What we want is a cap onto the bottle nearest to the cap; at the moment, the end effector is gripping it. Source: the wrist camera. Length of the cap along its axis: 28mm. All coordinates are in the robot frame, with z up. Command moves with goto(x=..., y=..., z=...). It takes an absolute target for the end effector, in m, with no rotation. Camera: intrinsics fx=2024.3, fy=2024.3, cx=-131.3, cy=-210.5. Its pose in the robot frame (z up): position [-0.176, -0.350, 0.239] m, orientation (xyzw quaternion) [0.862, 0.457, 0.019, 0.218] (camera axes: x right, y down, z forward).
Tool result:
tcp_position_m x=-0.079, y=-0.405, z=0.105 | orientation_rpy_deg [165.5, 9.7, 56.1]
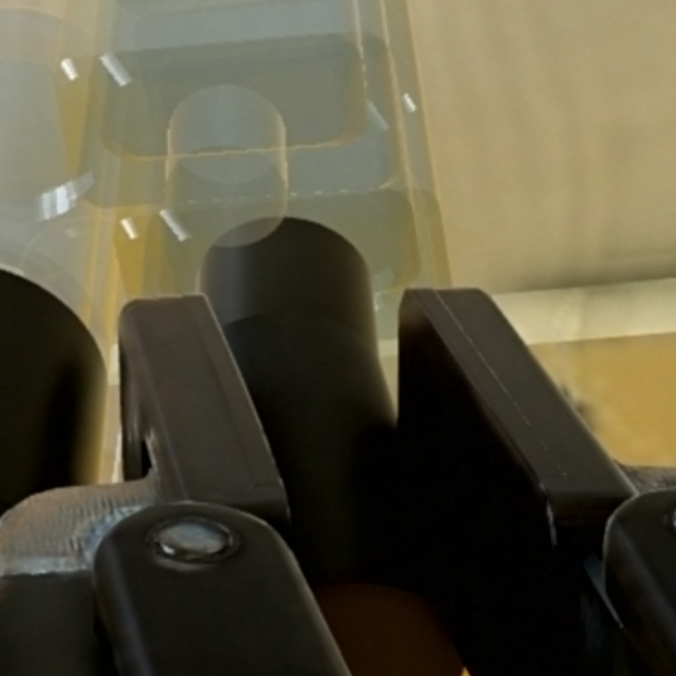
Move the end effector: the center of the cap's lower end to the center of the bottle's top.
goto(x=-0.079, y=-0.410, z=0.072)
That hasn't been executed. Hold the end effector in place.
goto(x=-0.079, y=-0.405, z=0.105)
